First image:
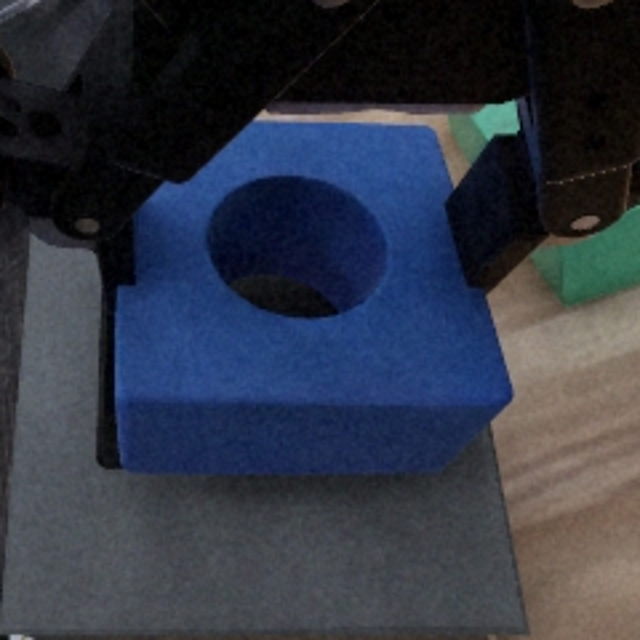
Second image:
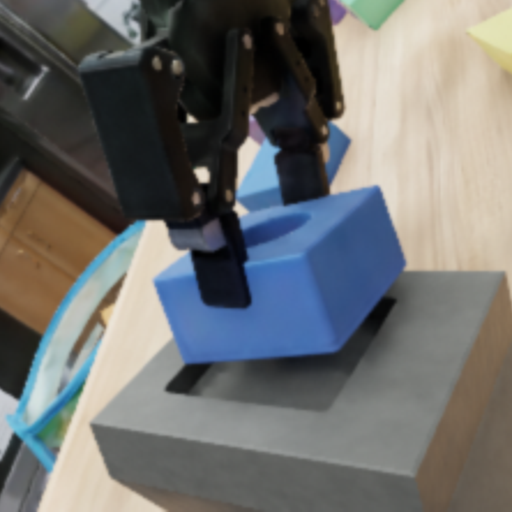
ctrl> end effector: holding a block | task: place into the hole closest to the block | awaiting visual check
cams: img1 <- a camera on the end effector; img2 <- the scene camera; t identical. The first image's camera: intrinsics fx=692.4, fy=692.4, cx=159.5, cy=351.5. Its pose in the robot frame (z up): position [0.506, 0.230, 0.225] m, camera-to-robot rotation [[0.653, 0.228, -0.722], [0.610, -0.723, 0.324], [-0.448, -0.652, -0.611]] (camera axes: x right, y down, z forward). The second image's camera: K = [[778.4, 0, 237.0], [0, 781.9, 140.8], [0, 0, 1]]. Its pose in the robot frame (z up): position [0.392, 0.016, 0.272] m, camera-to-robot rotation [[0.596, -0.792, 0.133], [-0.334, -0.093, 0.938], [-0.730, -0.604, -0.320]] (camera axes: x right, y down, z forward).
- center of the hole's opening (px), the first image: (238, 329)
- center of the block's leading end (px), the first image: (269, 336)
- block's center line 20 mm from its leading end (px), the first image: (282, 291)
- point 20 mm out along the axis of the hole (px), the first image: (240, 297)
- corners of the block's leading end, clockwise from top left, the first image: (126, 223), (390, 224), (447, 475), (119, 475)
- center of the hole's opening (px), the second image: (282, 343)
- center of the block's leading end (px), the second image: (298, 313)
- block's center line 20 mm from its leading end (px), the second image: (281, 270)
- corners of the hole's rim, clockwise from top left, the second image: (250, 292), (399, 297), (327, 413), (159, 392)
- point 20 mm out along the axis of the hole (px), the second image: (270, 302)
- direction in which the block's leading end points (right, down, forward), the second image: [0.35, 0.93, 0.12]
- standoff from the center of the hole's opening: 0.0101 m
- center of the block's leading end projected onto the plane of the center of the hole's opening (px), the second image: (304, 334)
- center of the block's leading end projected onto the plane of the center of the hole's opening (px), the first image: (267, 350)
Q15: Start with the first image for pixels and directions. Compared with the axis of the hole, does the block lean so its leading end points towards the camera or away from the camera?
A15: towards
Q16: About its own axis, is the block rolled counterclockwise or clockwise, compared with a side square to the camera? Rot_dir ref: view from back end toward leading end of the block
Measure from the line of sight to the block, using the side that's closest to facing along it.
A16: counterclockwise
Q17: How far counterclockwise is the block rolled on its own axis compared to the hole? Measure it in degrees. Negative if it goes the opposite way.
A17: 0
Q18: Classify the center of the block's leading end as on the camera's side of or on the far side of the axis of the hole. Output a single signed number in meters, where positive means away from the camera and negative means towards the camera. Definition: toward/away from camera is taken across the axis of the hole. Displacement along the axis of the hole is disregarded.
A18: -0.0052
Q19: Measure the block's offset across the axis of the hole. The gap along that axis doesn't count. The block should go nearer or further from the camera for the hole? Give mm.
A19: Further, 5.2 mm.
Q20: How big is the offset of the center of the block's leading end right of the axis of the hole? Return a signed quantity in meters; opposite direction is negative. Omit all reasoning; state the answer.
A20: 0.0086
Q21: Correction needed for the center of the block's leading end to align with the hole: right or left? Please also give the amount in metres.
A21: 0.0086 m left
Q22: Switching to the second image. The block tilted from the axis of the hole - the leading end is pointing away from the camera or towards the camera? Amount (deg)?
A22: 9 degrees towards
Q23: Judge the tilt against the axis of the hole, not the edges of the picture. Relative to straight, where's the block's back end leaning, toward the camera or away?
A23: It's leaning away from the camera.
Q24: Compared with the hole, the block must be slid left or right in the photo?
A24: Left
